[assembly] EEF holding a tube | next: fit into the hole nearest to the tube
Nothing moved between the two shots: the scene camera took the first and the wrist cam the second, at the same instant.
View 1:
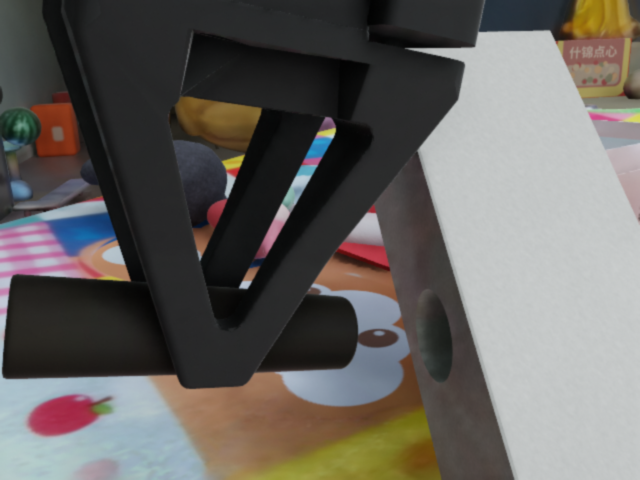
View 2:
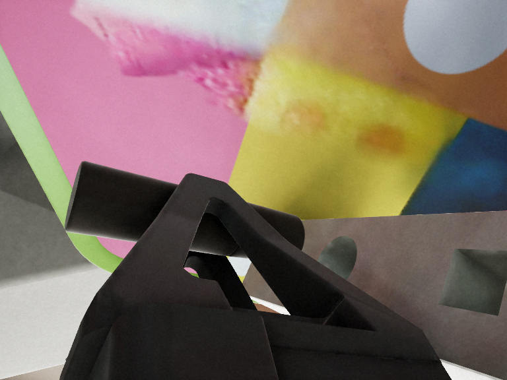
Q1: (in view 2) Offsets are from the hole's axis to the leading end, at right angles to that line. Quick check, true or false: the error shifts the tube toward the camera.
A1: True

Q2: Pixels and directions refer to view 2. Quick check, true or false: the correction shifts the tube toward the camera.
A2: False

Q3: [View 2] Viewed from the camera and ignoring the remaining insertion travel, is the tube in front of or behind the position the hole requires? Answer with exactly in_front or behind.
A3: in_front

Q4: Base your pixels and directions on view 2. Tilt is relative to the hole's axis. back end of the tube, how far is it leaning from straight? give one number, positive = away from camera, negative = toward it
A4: -6.4°

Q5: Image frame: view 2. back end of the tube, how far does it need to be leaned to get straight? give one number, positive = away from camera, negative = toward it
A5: +6.4°

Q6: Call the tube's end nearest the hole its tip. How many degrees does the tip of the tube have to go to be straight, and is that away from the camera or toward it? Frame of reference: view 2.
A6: 6.4°, toward the camera

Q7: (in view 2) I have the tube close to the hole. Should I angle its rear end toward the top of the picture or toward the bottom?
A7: Top
